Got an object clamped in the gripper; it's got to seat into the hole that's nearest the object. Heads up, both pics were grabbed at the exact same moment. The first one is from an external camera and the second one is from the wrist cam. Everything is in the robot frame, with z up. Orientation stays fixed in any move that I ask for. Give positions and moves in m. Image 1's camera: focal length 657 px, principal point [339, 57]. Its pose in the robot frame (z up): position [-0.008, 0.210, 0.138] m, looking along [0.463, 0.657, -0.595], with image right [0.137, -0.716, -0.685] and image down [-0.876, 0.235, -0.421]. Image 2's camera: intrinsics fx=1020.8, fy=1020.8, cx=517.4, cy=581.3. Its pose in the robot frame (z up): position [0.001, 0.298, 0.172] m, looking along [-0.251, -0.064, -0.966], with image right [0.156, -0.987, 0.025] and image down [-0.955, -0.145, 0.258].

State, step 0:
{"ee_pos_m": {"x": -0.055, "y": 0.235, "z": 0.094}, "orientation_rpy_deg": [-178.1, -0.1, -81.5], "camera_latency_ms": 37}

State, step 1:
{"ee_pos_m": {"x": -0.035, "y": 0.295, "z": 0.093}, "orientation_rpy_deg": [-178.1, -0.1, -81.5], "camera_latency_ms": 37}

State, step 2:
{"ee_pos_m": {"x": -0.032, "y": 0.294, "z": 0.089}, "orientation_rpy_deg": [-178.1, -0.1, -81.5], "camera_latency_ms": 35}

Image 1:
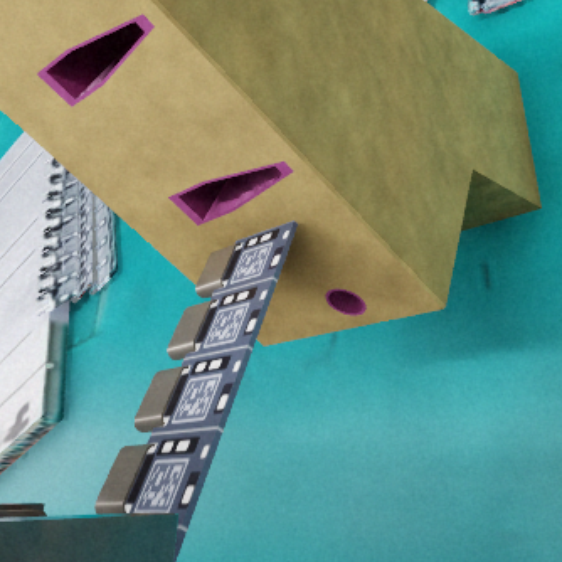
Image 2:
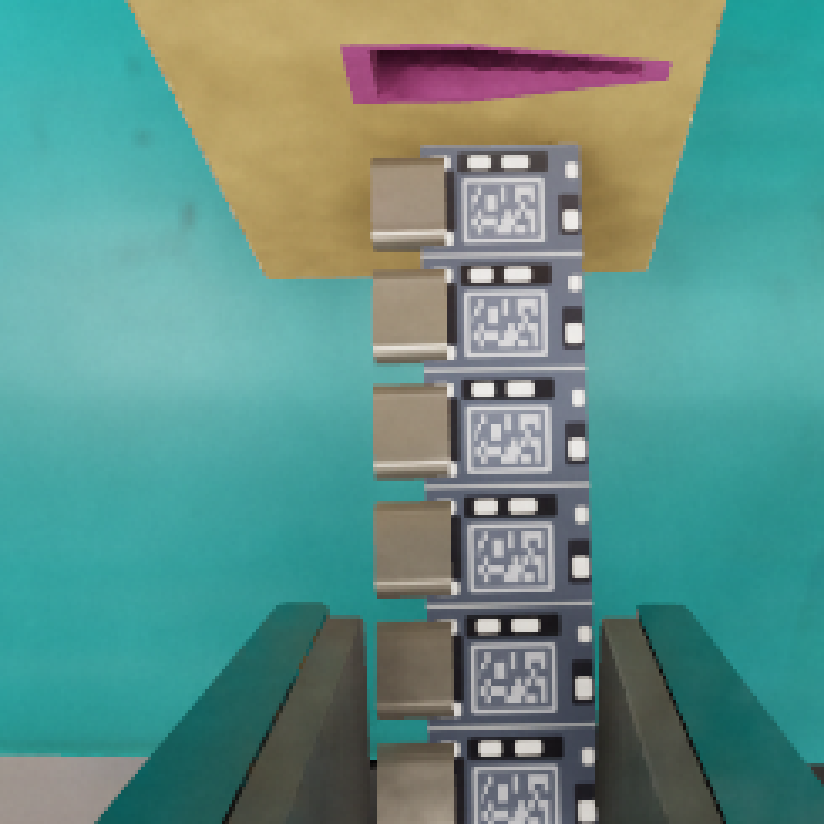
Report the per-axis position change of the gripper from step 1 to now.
{"x": 0.003, "y": -0.001, "z": -0.004}
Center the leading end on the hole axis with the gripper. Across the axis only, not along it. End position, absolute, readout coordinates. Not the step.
{"x": -0.027, "y": 0.292, "z": 0.098}
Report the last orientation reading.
[-178.1, -0.1, -81.5]
